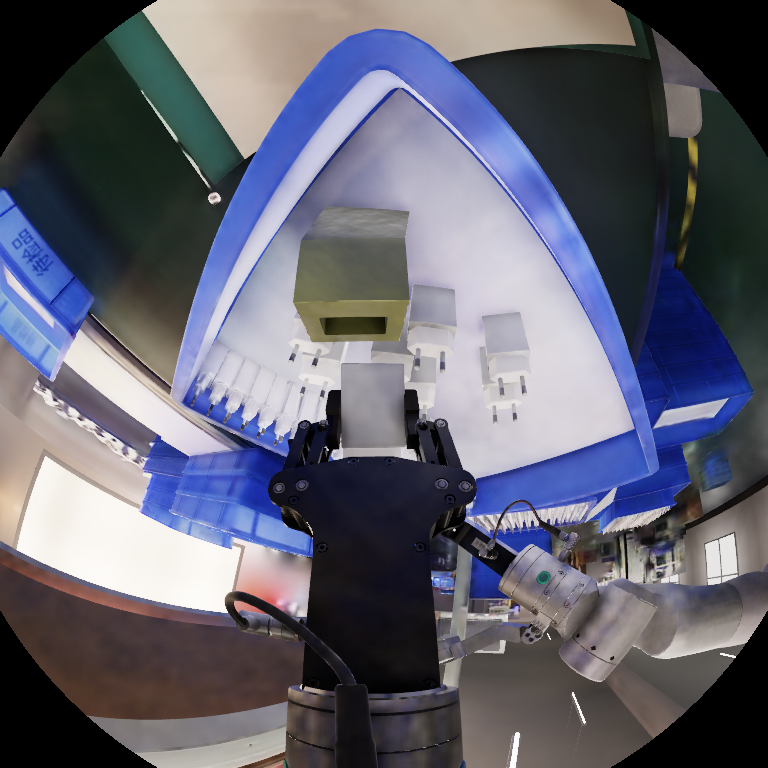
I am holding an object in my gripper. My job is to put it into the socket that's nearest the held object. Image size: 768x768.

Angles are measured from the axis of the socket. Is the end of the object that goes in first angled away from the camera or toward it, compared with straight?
toward

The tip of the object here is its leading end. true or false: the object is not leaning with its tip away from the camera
true

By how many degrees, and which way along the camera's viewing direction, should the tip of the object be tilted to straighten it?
7° away from the camera

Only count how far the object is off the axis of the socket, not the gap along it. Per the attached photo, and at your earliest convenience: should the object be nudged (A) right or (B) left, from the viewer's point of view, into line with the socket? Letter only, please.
B

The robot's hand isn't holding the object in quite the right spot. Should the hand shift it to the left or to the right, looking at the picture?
It should shift it to the left.

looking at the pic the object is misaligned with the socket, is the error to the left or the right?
to the right
